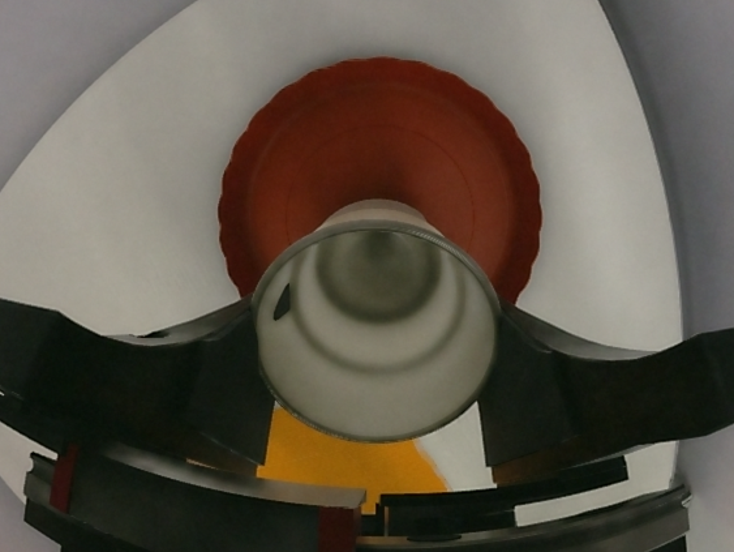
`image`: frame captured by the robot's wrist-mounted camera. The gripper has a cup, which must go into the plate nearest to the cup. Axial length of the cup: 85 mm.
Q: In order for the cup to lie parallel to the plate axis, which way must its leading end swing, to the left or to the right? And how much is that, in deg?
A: 0°

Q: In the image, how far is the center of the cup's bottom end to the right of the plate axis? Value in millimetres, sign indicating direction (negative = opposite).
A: -1.0

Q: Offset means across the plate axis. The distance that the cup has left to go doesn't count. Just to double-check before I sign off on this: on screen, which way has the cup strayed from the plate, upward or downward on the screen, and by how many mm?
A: Downward, 17.5 mm

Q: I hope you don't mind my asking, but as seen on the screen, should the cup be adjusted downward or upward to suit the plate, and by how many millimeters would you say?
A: Upward, 17.5 mm

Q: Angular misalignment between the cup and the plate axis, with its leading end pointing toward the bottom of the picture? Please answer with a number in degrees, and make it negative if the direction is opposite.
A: -1

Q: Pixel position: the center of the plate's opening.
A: [379, 229]

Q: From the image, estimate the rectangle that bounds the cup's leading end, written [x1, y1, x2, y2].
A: [318, 204, 438, 319]

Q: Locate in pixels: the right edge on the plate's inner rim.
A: [538, 230]

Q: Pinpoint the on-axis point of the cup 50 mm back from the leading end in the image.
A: [376, 305]

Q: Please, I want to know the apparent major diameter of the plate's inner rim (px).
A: 318 px

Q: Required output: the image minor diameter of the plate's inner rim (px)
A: 311 px

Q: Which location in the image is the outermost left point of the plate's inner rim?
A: [221, 231]

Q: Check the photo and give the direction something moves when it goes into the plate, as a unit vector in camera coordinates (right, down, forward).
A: [-0.02, -0.24, 0.97]

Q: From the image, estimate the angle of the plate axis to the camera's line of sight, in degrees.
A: 12°

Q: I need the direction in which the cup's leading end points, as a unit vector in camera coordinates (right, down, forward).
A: [-0.01, -0.25, 0.97]

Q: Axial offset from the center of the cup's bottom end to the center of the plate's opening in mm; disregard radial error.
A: Can't tell exactly from nearly end-on: probably 0 to 20 mm. A side view would help.

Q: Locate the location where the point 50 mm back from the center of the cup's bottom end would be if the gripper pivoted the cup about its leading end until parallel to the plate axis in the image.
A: [376, 303]

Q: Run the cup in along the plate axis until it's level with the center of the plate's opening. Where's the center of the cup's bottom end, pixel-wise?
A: [378, 262]
